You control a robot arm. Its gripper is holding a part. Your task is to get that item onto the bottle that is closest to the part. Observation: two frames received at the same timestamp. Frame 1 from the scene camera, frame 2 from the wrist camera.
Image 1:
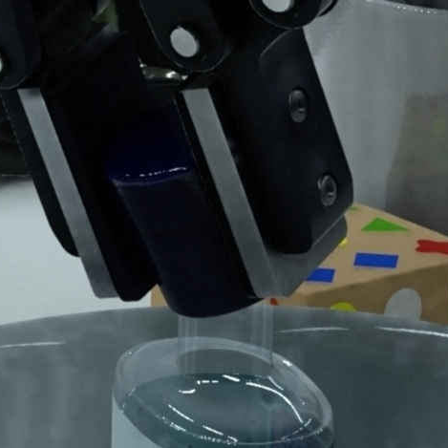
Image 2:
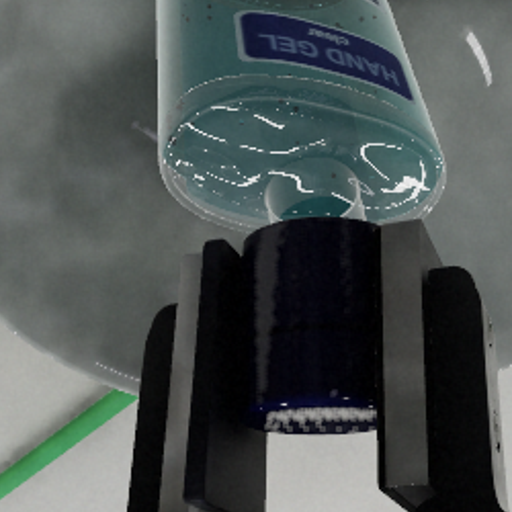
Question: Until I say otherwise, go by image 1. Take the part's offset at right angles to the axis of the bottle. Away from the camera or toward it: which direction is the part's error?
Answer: Away from the camera.
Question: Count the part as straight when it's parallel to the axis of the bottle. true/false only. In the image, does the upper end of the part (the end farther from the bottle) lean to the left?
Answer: true
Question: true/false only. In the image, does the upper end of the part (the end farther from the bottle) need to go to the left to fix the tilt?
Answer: false
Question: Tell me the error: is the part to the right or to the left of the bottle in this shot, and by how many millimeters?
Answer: To the right, 1.7 millimeters
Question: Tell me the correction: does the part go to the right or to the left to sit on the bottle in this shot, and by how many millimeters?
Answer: To the left, 1.7 millimeters
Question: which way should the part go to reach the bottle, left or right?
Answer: left
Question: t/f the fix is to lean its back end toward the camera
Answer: false
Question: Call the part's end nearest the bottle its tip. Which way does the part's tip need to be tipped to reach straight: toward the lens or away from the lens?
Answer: Toward the lens, by 12°.
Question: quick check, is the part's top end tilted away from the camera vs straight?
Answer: no
